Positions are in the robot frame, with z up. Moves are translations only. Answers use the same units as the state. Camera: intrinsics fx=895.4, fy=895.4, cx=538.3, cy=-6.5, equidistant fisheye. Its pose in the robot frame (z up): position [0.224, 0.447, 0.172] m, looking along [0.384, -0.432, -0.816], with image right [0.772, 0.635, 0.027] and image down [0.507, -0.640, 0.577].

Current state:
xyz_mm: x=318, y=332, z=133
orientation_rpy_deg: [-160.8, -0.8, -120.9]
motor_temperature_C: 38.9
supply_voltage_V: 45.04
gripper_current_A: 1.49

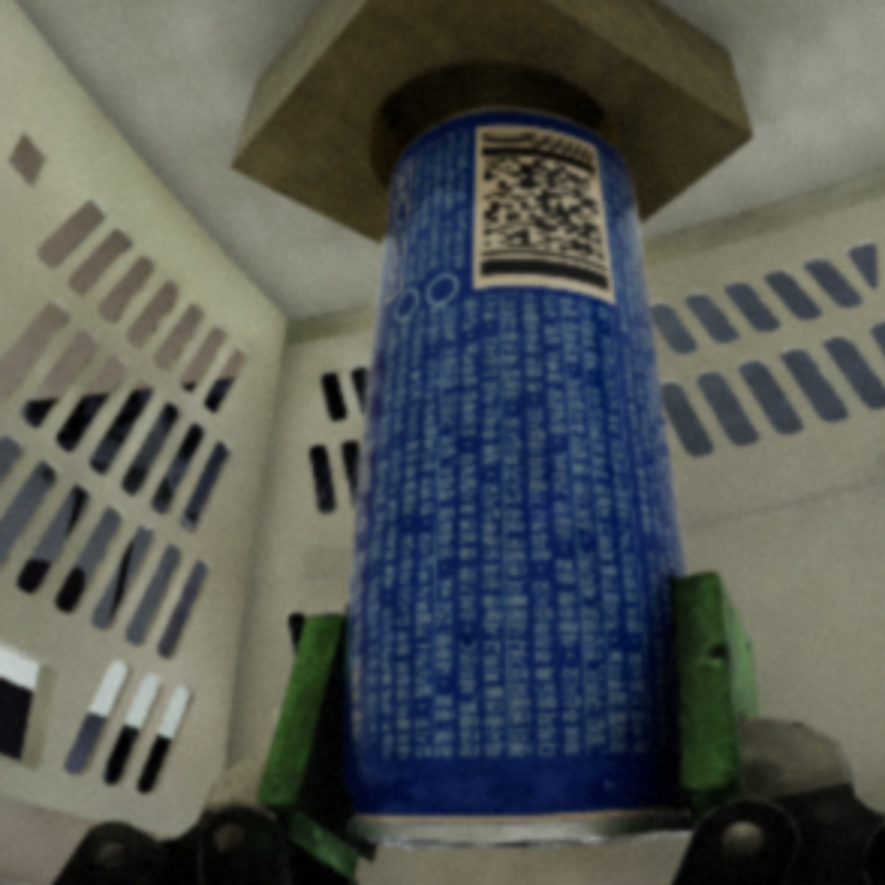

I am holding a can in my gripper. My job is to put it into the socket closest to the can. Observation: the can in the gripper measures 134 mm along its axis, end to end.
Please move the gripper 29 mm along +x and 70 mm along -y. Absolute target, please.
x=347, y=262, z=133
